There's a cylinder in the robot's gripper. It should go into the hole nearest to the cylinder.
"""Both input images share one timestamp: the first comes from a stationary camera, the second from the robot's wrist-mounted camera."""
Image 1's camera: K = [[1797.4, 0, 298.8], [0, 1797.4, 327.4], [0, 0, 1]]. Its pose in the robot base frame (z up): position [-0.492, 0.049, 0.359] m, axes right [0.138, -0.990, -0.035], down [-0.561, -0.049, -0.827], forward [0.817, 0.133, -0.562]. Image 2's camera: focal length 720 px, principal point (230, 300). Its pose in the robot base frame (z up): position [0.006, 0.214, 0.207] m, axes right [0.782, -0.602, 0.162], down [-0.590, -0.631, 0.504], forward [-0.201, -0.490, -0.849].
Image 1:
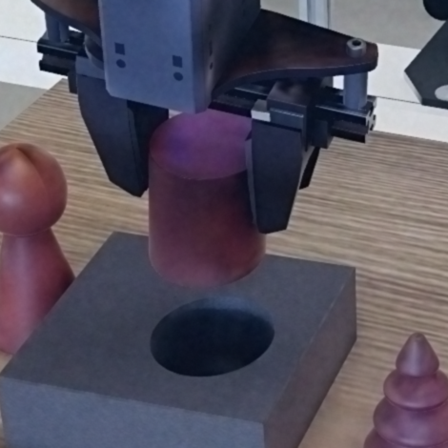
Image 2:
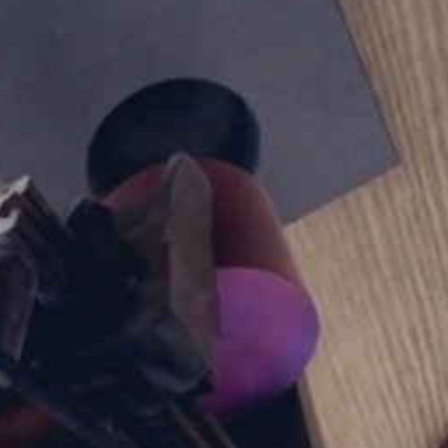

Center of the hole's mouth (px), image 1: (212, 335)
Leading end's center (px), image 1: (207, 250)
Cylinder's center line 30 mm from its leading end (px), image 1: (209, 168)
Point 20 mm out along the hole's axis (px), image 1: (208, 283)
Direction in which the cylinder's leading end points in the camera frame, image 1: [-0.05, 0.79, 0.60]
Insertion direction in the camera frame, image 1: [0.03, 0.83, 0.56]
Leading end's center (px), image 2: (179, 235)
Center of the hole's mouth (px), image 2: (175, 160)
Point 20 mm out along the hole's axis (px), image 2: (183, 190)
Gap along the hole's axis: 35.4 mm
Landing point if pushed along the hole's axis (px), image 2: (165, 176)
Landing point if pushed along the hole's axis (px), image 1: (214, 343)
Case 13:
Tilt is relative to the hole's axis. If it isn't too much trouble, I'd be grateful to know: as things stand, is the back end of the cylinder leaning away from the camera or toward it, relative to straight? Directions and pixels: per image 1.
Toward
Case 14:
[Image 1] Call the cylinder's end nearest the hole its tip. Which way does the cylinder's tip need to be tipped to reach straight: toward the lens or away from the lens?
Toward the lens, by 3°.
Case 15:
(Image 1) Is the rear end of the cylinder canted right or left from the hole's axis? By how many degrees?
Right, 5 degrees
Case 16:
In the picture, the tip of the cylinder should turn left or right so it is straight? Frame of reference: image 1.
right
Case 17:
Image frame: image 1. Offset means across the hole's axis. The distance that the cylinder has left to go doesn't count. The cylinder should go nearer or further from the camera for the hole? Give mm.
Further, 5.0 mm.
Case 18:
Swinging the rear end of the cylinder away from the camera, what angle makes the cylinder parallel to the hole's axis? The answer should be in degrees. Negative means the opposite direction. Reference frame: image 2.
-6
